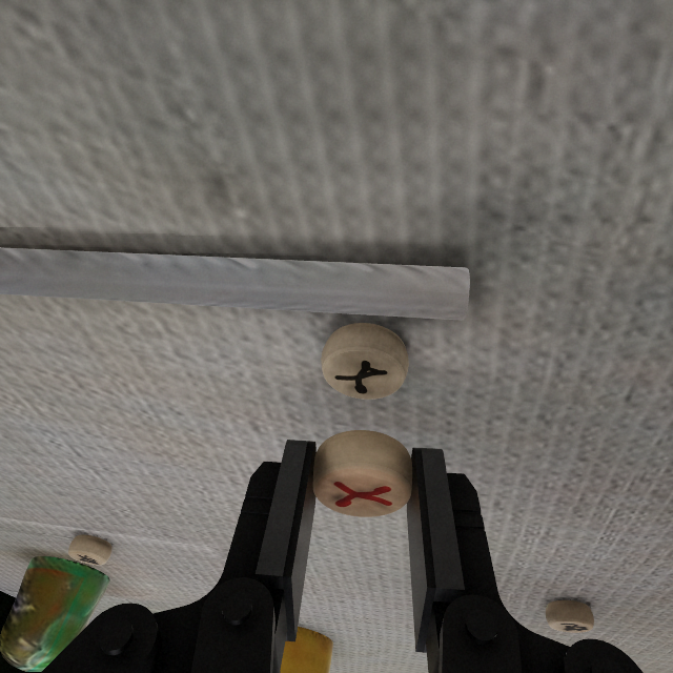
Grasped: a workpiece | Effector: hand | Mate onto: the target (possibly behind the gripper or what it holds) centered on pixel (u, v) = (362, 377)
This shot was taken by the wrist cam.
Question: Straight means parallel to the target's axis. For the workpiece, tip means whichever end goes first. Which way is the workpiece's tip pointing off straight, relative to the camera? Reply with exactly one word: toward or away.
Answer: away
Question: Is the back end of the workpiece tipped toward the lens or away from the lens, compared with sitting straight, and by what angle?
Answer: Toward the lens, 5°
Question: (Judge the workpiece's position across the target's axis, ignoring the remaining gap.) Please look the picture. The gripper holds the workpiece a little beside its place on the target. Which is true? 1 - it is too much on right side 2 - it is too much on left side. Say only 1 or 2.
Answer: 1
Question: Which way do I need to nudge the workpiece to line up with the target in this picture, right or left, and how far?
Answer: Left, 3 mm
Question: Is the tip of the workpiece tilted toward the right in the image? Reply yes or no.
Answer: no
